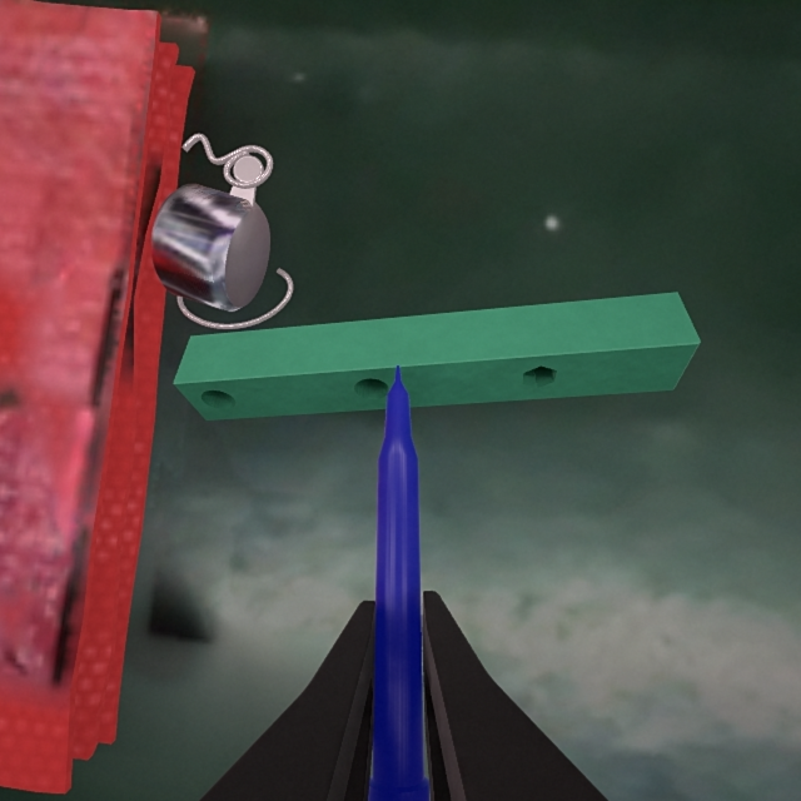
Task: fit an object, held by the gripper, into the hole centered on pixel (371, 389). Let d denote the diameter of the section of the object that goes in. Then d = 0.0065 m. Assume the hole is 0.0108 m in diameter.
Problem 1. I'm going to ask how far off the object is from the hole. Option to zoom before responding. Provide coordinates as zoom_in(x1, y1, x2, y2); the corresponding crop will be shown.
zoom_in(290, 260, 490, 460)
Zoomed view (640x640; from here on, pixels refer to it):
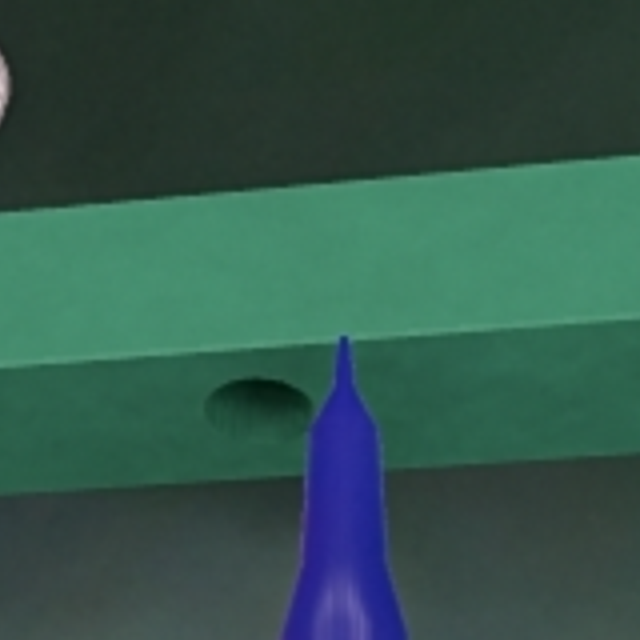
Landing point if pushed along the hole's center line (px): (345, 306)
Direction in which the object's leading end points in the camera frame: [0.00, -0.92, 0.39]
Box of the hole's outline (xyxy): [204, 377, 316, 444]

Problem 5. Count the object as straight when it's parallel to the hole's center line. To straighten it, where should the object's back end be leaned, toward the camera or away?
It should be leaned toward the camera.

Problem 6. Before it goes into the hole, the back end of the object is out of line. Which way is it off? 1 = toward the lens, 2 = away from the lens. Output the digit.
2
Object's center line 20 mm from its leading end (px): (344, 556)
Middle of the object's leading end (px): (344, 337)

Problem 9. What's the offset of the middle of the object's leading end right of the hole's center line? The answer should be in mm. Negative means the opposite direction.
+7.3

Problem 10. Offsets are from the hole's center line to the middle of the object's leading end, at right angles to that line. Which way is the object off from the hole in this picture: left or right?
right

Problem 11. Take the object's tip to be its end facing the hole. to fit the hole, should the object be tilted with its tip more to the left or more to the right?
right
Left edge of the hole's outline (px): (203, 409)
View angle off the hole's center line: 54°
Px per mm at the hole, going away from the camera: 6.1
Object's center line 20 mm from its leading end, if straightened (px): (338, 533)
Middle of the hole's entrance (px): (260, 412)

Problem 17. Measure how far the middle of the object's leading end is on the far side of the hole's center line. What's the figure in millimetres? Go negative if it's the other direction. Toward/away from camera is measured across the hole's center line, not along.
-16.4

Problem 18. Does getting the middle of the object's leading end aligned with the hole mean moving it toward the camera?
No
